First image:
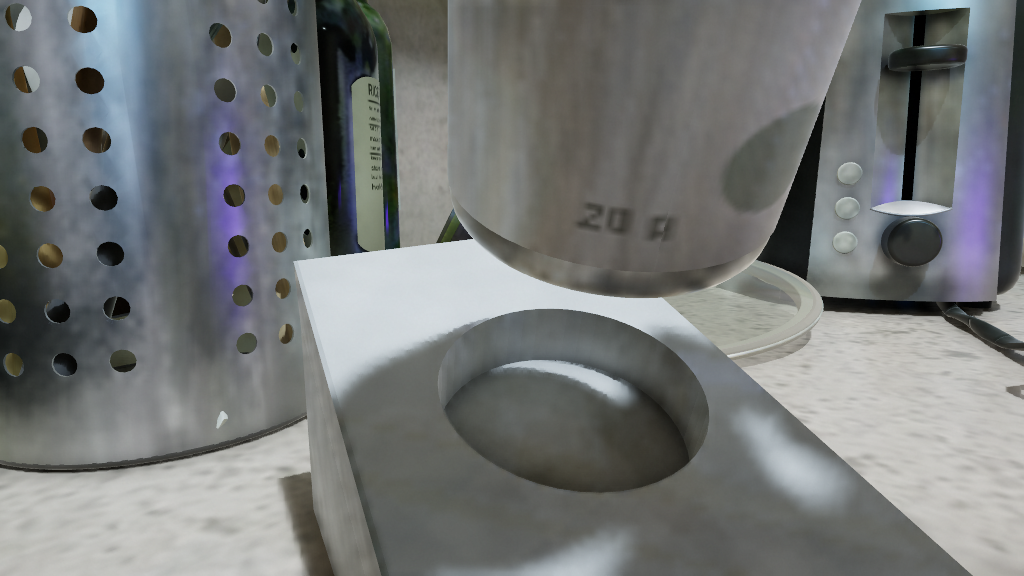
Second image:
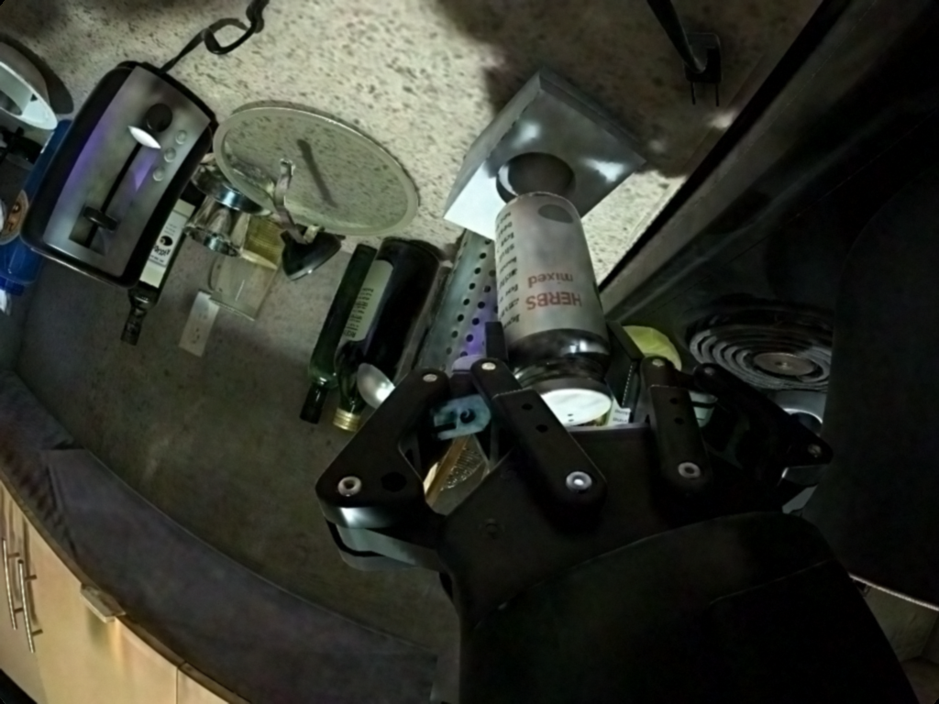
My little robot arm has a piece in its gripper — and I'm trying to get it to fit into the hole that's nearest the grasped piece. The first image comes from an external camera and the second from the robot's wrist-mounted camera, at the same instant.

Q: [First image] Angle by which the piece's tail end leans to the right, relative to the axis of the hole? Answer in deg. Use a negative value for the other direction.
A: -0.1
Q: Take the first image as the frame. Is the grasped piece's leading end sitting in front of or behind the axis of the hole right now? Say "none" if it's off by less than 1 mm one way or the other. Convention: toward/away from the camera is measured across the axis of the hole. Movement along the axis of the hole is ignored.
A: none
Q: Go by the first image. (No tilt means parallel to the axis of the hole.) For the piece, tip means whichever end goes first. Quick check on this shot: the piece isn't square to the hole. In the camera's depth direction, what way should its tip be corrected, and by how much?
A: Toward the camera, 5.4°
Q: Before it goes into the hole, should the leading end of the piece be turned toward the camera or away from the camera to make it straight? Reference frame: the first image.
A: toward
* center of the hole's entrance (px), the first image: (572, 383)
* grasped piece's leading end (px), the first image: (603, 214)
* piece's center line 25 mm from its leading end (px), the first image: (635, 38)
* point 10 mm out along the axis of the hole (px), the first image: (580, 337)
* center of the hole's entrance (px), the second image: (536, 184)
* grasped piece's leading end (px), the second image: (537, 222)
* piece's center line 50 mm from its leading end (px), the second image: (548, 296)
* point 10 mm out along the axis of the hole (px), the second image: (536, 195)
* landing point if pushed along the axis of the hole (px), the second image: (535, 184)
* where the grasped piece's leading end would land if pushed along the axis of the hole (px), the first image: (573, 383)
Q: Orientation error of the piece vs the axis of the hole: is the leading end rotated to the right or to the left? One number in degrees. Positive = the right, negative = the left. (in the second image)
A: -5.2
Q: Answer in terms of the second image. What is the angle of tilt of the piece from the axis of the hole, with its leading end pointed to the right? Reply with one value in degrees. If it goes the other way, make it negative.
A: -5.2
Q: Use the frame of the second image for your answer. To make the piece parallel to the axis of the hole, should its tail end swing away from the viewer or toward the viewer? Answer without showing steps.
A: away
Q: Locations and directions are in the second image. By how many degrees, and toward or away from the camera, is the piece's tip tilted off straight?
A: 1.6 degrees, away from the camera.
